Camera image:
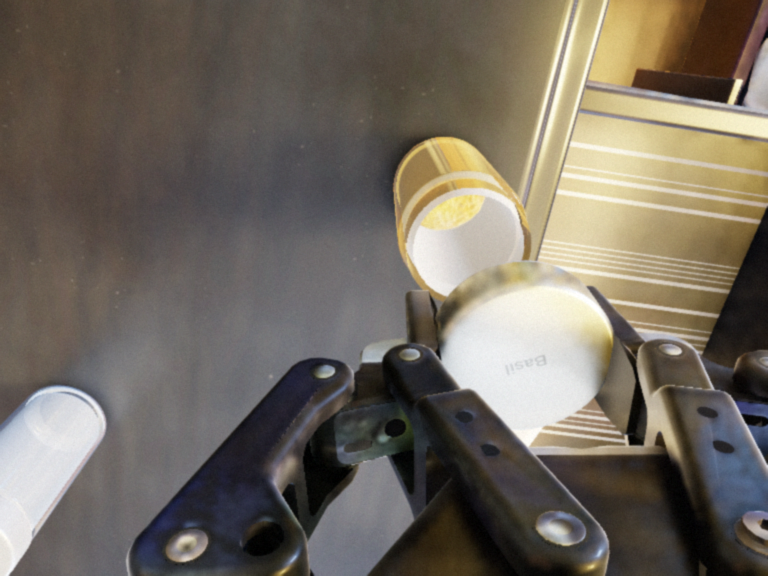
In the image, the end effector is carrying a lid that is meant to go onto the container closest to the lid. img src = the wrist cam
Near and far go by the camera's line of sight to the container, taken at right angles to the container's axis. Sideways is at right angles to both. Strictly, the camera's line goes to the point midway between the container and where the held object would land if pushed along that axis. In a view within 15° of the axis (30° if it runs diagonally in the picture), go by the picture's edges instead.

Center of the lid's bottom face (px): [514, 334]
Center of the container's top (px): [463, 237]
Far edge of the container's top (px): [486, 289]
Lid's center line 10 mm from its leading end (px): [522, 356]
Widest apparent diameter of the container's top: 128 px
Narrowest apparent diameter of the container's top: 118 px
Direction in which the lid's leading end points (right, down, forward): [-0.01, -0.48, 0.88]
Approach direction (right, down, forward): [-0.01, -0.41, 0.91]
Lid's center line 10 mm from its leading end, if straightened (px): [522, 354]
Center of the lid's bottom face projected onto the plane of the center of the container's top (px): [485, 271]
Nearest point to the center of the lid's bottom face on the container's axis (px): [487, 293]
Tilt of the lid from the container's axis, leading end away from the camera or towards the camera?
Towards
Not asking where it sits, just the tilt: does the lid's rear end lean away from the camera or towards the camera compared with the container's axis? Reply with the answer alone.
Away
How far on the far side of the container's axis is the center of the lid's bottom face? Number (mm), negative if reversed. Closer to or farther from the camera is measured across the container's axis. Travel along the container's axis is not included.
14
